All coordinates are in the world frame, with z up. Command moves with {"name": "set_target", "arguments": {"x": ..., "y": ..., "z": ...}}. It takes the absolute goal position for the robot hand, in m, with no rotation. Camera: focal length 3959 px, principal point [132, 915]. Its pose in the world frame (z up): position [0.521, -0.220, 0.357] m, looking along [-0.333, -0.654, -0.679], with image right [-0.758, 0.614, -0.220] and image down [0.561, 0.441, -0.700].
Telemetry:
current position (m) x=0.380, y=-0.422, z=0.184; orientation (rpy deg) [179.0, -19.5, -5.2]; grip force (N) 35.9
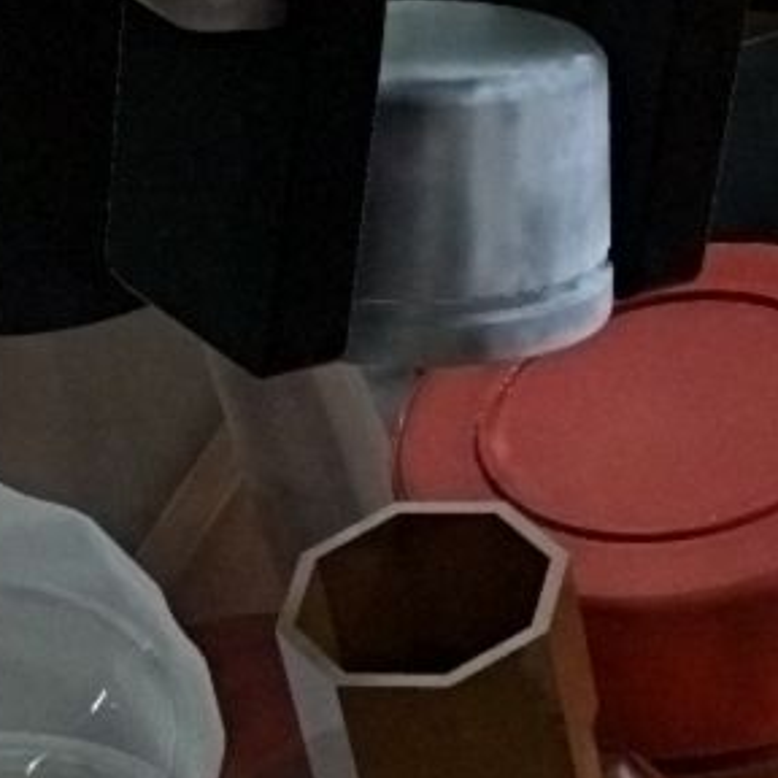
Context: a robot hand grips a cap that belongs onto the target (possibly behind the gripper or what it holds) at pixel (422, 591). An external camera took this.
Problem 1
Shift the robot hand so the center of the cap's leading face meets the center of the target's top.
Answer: {"name": "set_target", "arguments": {"x": 0.381, "y": -0.427, "z": 0.154}}
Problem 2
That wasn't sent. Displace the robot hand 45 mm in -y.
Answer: {"name": "set_target", "arguments": {"x": 0.380, "y": -0.467, "z": 0.184}}
